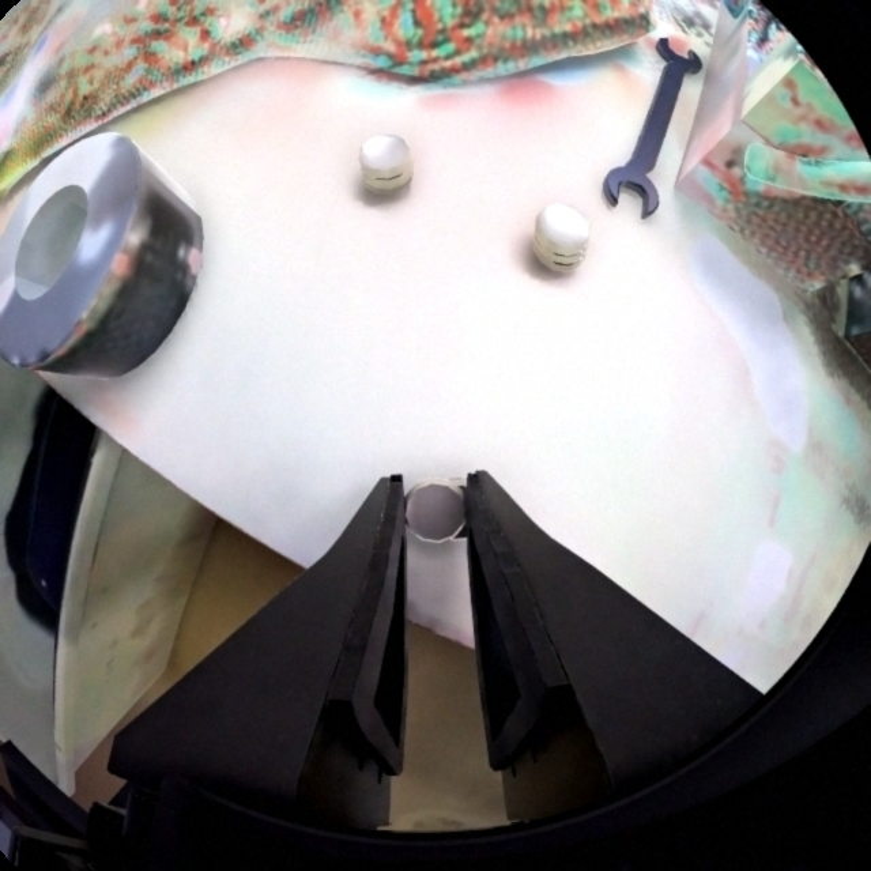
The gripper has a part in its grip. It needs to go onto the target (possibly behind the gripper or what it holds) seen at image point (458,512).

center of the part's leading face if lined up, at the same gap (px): (459, 514)
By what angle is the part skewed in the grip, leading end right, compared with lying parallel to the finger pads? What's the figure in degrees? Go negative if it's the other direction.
0
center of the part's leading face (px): (435, 508)
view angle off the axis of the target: 12°
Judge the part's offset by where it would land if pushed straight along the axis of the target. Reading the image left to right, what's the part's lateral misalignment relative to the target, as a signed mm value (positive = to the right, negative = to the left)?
-6.2 mm
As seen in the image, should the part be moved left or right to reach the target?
Right
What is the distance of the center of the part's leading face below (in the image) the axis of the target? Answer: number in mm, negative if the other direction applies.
-1.7
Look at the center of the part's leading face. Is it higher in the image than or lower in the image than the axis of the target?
higher
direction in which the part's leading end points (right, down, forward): [-0.02, -0.07, 1.00]
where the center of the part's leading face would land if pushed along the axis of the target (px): (435, 506)
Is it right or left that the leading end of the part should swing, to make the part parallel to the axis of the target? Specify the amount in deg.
right, 1°
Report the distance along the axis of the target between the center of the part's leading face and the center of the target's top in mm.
Unclear from nearly end-on: roughly 0 to 7 mm. A side view would settle it.
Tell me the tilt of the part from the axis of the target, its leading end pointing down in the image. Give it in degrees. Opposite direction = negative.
-3
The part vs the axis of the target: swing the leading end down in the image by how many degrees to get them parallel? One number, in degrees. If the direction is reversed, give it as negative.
+3
